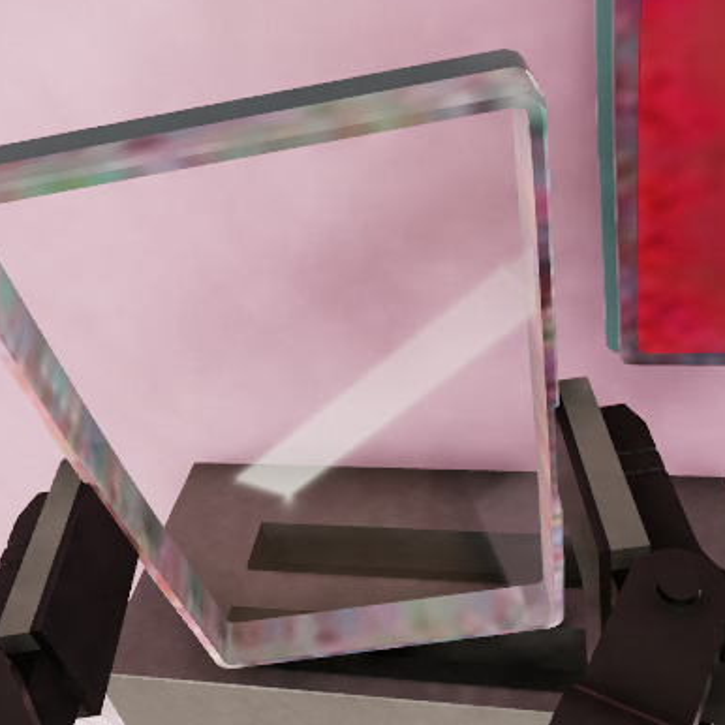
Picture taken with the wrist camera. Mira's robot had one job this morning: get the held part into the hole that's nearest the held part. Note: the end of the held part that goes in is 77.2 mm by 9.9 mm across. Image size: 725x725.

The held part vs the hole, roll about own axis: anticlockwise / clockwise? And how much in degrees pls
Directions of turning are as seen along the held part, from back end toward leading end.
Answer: 12.5° anticlockwise

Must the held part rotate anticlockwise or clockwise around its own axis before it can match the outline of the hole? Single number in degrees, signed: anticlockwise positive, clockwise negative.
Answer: -12.5
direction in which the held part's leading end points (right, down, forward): [0.13, 0.71, 0.69]

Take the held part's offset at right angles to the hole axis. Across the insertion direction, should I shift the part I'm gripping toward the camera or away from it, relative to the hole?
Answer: I should shift it toward the camera.
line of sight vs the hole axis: 33.4°
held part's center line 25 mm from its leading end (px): (372, 571)
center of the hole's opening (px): (395, 646)
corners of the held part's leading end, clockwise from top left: (223, 629), (551, 587), (561, 628), (220, 671)

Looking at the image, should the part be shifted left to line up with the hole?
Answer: No

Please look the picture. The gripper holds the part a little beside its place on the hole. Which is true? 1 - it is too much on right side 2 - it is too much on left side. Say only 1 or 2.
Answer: 2

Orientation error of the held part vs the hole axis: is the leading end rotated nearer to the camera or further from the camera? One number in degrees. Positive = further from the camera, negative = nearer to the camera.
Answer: 7.4

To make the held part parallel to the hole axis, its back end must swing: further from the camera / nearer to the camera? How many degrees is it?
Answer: 7.4° further
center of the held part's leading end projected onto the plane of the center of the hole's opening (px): (389, 634)
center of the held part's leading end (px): (387, 628)
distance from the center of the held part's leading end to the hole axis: 3.6 mm
